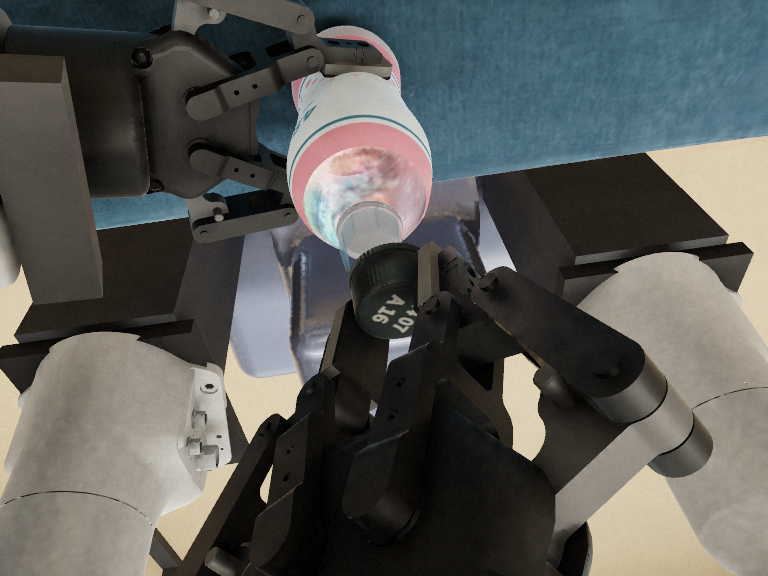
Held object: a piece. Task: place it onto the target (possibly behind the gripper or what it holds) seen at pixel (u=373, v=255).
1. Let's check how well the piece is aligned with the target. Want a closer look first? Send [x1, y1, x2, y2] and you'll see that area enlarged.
[300, 200, 470, 370]
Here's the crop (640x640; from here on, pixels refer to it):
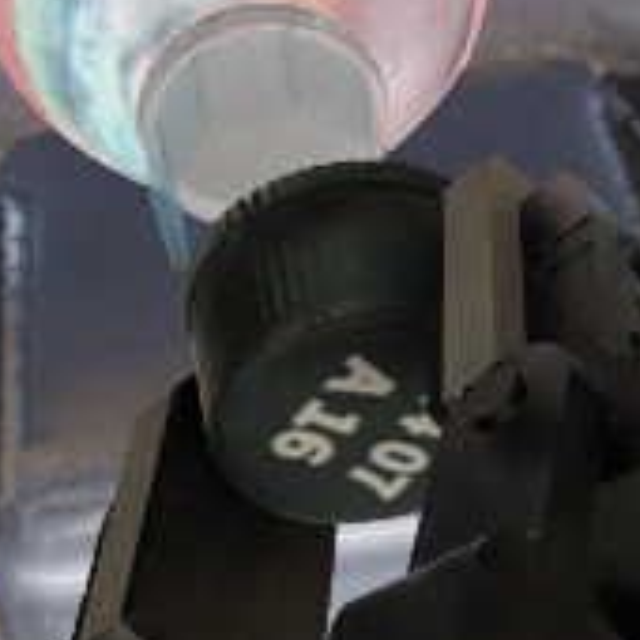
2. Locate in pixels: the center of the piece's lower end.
[343, 280]
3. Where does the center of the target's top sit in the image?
[277, 207]
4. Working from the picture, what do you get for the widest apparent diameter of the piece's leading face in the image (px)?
324
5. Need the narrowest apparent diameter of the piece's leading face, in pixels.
226
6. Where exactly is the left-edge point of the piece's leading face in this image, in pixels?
[183, 310]
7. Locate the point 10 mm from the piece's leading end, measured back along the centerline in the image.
[360, 356]
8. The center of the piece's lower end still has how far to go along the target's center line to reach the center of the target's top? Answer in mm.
14 mm
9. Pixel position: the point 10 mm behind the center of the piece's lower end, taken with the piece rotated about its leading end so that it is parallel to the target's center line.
[356, 348]
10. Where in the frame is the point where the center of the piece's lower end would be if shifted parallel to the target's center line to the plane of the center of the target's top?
[327, 195]
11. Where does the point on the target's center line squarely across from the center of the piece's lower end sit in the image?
[290, 293]
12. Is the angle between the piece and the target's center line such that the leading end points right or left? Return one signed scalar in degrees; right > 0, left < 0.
-2
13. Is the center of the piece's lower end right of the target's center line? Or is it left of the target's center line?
Right
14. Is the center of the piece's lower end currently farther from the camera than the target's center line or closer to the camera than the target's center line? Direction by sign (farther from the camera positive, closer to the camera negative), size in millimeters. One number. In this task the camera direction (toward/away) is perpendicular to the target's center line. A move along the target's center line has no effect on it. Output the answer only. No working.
0
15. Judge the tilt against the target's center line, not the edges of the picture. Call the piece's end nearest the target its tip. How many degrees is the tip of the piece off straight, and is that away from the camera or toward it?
6°, toward the camera
